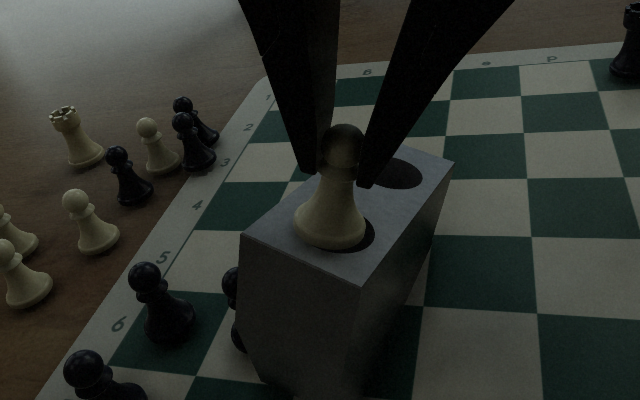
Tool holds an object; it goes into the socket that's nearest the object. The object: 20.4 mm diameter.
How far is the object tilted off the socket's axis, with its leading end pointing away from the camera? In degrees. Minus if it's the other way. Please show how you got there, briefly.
If it were straight, the object would be seen about 54° from end-on
It's seen about 54° from end-on
Its tail end leans 54 - 54 = 0°
So: 0
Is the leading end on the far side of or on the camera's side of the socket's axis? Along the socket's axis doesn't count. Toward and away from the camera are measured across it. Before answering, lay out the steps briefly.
Leading end at (328, 229), socket at (335, 228)
Gap along the axis ≈ 0.1 mm
Pushed straight in, it lands at (328, 229)
Its miss has a component of 2.4 px towards the camera
Scale that way ≈ 2.05 px/mm
Offset = 2.4 / 2.05 = 1.2 mm
So: Camera's side
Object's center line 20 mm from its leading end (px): (339, 168)
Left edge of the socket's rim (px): (297, 221)
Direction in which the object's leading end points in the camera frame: [-0.13, 0.83, 0.54]
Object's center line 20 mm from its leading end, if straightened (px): (338, 168)
